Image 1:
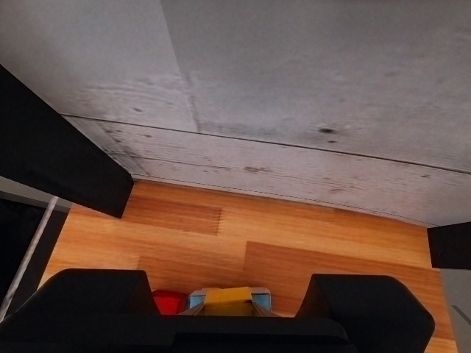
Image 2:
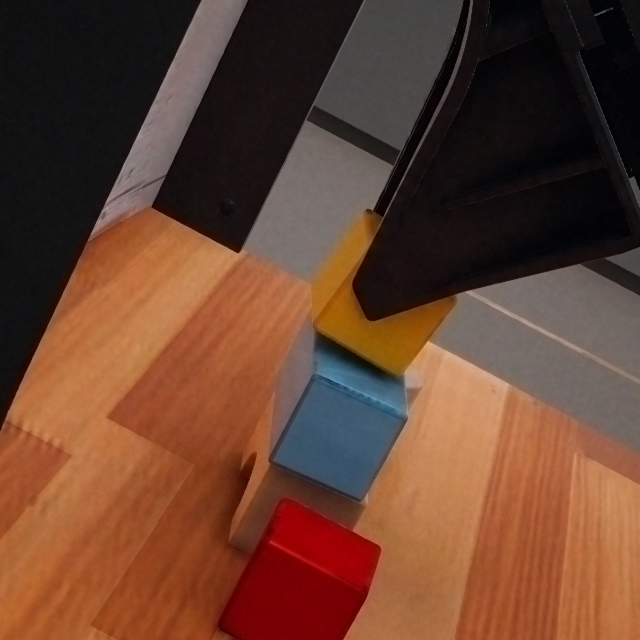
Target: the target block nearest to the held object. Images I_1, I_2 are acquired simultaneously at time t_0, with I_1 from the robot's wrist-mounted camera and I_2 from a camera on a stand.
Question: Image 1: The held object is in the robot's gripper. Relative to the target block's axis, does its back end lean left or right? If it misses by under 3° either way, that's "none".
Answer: none
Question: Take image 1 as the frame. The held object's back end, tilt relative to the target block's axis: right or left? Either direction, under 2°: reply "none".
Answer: none
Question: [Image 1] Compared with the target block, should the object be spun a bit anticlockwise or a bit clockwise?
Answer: clockwise
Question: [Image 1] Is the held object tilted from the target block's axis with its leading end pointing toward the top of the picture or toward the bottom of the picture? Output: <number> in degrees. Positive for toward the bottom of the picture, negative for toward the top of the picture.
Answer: -8.2
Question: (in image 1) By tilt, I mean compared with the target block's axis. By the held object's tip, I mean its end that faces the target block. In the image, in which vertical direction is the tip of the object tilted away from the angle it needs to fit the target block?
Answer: Up
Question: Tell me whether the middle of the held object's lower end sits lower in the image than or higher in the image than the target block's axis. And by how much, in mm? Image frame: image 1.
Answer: higher, 4.8 mm
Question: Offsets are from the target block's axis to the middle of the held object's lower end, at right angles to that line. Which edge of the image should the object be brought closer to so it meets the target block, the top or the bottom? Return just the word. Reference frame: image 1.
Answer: bottom
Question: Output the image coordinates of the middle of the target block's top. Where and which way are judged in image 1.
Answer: (229, 316)
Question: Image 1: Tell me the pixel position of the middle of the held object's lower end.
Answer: (230, 310)
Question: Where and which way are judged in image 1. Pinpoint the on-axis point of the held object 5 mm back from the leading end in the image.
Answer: (230, 313)
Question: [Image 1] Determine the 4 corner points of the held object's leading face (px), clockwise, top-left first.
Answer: (207, 289), (249, 285), (253, 331), (210, 335)
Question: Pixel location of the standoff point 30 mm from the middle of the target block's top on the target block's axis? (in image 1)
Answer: (229, 329)
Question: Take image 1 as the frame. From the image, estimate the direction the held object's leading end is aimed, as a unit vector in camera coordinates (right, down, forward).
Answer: [0.00, 0.20, 0.98]
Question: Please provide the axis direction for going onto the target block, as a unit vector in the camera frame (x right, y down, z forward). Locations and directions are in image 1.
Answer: [-0.02, 0.34, 0.94]
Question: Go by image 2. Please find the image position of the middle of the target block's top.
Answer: (361, 353)
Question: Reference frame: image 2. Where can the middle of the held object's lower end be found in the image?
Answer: (352, 332)
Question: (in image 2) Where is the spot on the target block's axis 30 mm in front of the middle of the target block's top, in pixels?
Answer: (409, 263)
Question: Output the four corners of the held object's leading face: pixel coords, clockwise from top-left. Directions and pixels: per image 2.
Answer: (308, 285), (392, 336), (398, 381), (310, 328)
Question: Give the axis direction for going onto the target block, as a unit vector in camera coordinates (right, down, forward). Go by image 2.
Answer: [-0.43, 0.84, 0.34]
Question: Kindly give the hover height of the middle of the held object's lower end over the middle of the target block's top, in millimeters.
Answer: 4.4 mm
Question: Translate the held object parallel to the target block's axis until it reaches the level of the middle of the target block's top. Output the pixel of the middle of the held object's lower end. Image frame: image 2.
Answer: (345, 345)
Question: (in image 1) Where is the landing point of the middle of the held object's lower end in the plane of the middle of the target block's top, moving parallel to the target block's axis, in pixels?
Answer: (230, 309)
